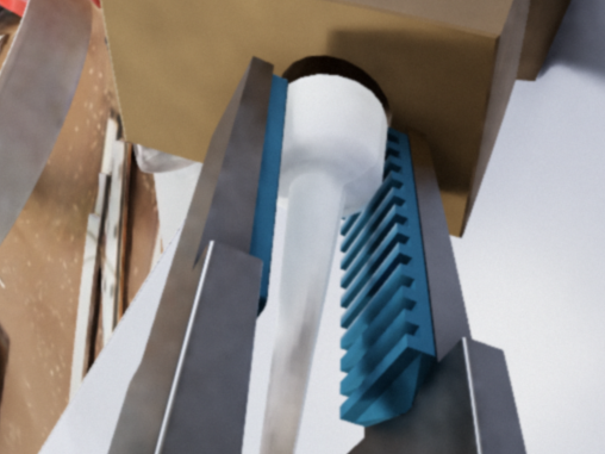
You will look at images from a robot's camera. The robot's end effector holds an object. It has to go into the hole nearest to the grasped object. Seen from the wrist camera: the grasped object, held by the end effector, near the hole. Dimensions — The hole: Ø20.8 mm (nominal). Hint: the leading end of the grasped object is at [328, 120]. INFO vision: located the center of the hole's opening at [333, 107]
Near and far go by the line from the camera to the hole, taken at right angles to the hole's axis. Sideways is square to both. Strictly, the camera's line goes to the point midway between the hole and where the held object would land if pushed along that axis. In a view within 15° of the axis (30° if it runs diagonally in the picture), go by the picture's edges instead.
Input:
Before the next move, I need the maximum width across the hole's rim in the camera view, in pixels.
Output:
121 px
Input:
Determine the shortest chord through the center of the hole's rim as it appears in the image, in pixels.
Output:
90 px
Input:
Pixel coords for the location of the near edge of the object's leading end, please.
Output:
[353, 78]
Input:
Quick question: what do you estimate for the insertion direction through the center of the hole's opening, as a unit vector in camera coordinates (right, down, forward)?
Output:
[0.42, -0.61, 0.67]
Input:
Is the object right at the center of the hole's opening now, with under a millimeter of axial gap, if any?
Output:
No
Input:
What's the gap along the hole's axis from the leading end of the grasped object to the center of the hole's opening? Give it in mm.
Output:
7 mm
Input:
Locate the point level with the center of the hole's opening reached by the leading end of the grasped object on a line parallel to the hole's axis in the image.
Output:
[343, 95]
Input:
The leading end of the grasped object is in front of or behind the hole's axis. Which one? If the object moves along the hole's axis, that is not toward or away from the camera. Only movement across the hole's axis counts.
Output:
In front
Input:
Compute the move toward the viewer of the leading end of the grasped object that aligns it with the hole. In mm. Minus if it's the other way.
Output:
-4
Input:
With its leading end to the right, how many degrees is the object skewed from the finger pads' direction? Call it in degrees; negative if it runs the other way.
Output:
0
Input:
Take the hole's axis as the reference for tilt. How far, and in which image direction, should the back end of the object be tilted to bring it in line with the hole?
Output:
16° to the left
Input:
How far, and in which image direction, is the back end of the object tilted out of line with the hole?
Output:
16° to the right
